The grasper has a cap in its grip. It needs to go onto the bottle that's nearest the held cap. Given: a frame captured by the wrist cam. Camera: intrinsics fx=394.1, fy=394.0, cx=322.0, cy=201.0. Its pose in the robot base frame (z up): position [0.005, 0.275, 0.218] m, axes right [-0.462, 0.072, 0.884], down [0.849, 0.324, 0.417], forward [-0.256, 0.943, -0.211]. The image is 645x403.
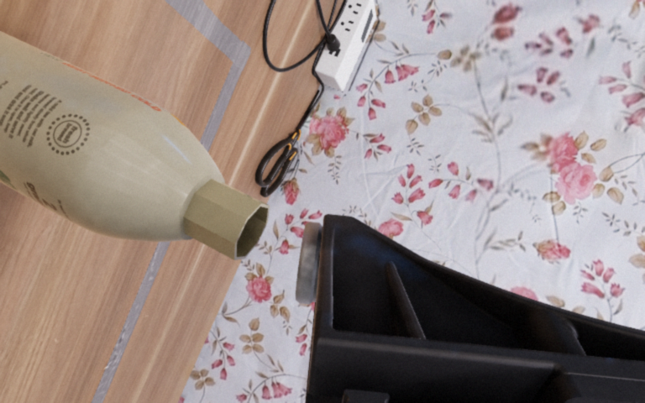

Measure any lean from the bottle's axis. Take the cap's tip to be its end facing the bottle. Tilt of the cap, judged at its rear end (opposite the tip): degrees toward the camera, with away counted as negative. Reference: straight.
-8°
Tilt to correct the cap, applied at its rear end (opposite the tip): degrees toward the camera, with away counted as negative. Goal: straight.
8°
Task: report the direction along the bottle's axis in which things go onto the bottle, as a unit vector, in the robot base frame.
[0.00, 0.00, -1.00]
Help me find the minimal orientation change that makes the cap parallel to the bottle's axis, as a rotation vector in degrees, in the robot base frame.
[6, 20, 0]
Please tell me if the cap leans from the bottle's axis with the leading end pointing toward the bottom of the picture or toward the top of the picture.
down
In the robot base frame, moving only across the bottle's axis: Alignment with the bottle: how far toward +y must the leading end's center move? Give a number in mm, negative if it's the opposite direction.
-0.2
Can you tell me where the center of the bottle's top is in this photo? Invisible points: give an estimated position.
(252, 232)
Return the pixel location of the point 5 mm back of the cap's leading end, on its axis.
(312, 262)
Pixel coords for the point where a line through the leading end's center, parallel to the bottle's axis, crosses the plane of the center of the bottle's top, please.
(250, 235)
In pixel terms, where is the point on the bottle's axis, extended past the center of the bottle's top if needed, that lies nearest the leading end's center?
(302, 257)
